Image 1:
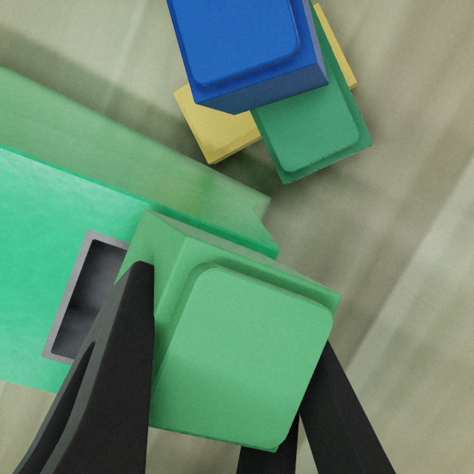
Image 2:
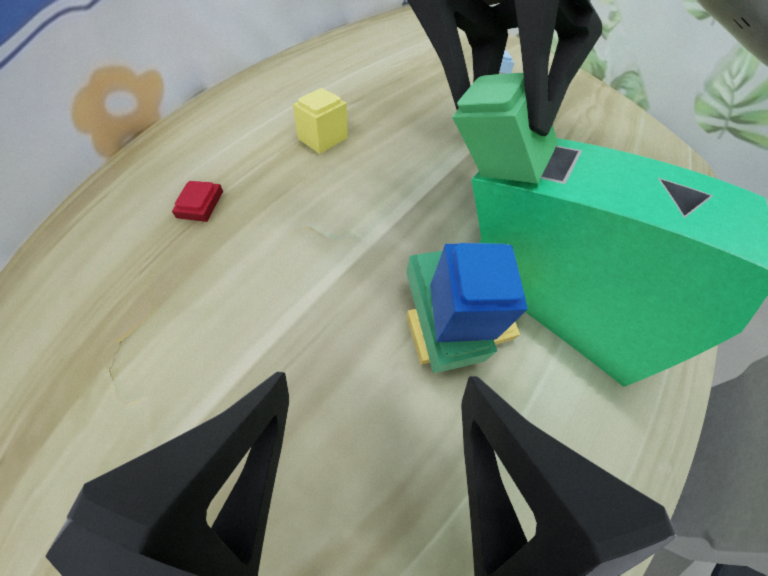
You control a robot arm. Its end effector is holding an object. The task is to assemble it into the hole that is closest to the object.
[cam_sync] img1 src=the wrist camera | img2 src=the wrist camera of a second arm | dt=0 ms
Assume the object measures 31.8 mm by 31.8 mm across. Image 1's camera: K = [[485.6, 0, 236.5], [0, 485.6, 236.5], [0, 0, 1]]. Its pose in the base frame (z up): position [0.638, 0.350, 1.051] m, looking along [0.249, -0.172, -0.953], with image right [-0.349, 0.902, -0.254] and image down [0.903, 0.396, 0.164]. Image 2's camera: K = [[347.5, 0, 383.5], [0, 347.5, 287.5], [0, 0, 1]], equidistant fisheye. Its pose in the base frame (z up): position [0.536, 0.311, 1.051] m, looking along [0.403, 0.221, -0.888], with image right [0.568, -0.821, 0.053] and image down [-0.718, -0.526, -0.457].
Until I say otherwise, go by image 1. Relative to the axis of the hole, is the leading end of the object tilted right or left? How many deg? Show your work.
Leading end at (180, 291)
30 mm back along its center line: (219, 335)
If it were straight, that would be at (188, 360)
The difference has a component of 31.3 px right
At about 5.37 px/mm, that's 31.3 / 5.37 = 5.8 mm
Its back end leans asin(5.8 / 30) = 11° that way, so its leading end points left
=> left, 11°
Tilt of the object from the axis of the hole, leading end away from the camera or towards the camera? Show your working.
Leading end at (180, 291)
30 mm back along its center line: (219, 335)
If it were straight, that would be at (188, 360)
The difference has a component of 20.7 px towards the camera
At about 4.71 px/mm, that's 20.7 / 4.71 = 4.4 mm
Its back end leans asin(4.4 / 30) = 8° that way, so its leading end points away from the camera
=> away
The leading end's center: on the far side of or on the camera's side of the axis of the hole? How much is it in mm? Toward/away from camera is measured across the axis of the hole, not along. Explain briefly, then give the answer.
Image 1: leading end at (180, 291), hole at (134, 317)
Image 2: leading end at (520, 160), hole at (542, 159)
Let g be the gap along the axis, d the offset away from image 1's camera, and s the offset to the right in image 1
s ≈ 11.3 mm
In image 1 it looks -6.7 mm out along the axis: 0.47 g + 0.88 d - 0.08 s = -6.7
In image 2 it looks -0.3 mm out along the axis: 0.87 g + 0.5 d - 0.01 s = -0.3
Solving: g = 5.2 mm, d = -9.3 mm
=> camera's side, 9.3 mm
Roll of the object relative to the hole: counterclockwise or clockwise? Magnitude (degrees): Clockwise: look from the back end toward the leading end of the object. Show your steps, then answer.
Across its leading end, its midline runs from (156, 351) to (205, 231)
Matched to the hole, that would run from (158, 352) to (203, 230)
So it's rolled about 2° clockwise
=> clockwise, 2°
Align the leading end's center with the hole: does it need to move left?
yes
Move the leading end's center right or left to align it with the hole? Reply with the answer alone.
left
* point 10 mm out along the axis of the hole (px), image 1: (133, 337)
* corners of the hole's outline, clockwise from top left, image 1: (92, 238), (218, 281), (171, 386), (50, 353)
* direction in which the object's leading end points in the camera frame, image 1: [-0.35, -0.17, 0.92]
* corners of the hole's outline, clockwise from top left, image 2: (524, 141), (578, 151), (562, 181), (502, 169)
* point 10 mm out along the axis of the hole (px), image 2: (541, 142)
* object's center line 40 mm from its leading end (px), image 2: (494, 93)
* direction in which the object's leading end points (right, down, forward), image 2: [0.51, 0.51, 0.69]
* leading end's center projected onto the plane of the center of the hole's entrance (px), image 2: (521, 168)
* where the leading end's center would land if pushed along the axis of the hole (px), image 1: (179, 283)
